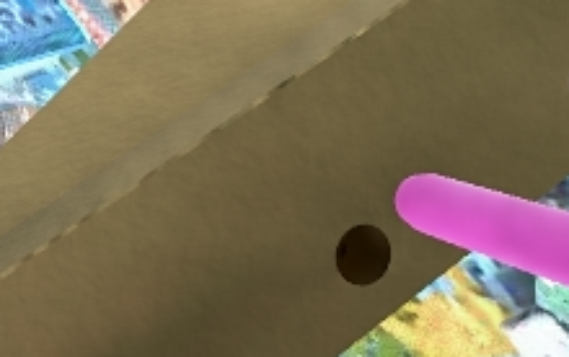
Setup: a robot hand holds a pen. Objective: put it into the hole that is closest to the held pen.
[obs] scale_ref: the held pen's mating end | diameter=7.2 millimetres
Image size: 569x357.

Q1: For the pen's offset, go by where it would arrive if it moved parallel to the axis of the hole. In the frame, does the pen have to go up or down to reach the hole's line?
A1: It has to go down in the frame.

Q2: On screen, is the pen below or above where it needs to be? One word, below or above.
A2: above

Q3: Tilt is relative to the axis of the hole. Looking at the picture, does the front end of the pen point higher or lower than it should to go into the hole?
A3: higher

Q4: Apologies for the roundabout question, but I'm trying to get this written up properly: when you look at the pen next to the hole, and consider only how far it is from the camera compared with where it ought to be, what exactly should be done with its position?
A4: Move it farther from the camera

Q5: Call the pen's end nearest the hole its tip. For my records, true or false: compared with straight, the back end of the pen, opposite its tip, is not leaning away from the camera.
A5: True

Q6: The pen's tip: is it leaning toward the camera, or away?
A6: away

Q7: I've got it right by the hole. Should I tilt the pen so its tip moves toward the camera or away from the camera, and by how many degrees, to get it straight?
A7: Tip toward the camera, 4°
